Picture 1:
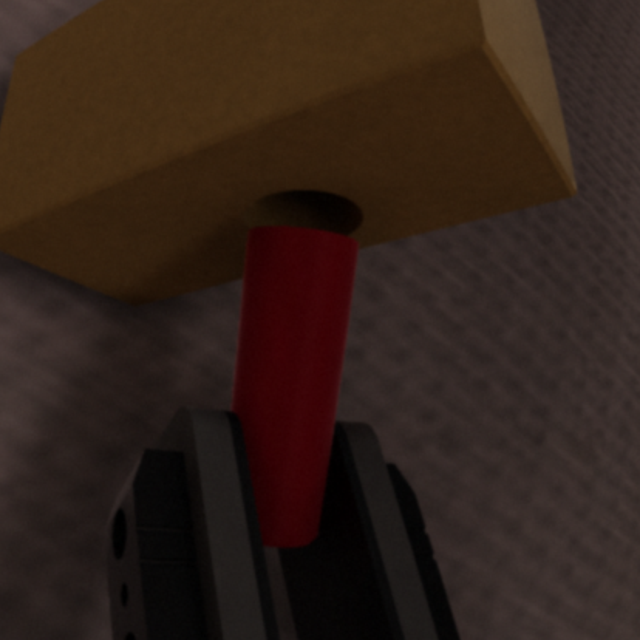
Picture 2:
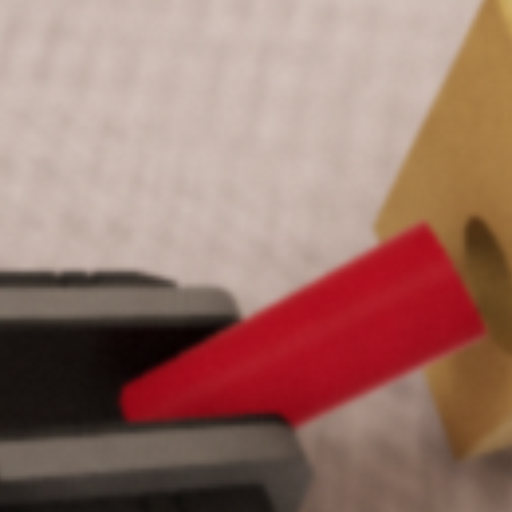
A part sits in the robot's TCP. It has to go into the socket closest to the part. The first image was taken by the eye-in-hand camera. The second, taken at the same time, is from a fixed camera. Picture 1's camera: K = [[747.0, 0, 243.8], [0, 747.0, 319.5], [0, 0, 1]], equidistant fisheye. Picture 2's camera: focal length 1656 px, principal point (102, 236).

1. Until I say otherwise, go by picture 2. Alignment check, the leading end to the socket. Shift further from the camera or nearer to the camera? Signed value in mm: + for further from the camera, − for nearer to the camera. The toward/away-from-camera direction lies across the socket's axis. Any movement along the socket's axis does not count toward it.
0.8

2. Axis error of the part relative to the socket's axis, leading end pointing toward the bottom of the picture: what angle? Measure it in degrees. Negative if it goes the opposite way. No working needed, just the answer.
-12

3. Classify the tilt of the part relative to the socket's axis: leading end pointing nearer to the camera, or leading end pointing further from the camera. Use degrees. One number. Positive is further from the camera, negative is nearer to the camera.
-12

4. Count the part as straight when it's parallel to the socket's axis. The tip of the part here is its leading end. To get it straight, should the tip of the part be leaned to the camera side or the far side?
Lean it 12° to the far side.

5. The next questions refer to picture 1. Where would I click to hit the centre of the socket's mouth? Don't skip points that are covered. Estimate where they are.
(303, 218)

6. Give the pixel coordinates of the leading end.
(303, 238)

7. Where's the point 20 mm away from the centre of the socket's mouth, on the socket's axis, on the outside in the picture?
(303, 357)

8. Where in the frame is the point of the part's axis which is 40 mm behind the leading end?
(268, 533)

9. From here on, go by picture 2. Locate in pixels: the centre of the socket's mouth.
(492, 286)

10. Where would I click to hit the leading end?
(455, 277)

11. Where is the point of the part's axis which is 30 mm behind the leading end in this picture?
(222, 399)

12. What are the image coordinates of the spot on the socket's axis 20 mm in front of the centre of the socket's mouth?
(325, 334)

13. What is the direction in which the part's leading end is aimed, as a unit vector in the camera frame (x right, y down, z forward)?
[0.87, -0.47, -0.12]

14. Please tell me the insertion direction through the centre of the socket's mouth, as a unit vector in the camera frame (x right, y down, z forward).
[0.96, -0.27, 0.07]

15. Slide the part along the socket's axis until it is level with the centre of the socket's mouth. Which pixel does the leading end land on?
(489, 267)

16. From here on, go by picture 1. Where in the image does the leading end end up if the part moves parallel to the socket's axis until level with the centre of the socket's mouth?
(303, 211)

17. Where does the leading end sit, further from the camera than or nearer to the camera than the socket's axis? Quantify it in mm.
nearer, 2.3 mm

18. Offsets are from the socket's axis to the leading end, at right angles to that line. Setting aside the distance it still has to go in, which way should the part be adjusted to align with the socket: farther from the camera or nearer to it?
Farther
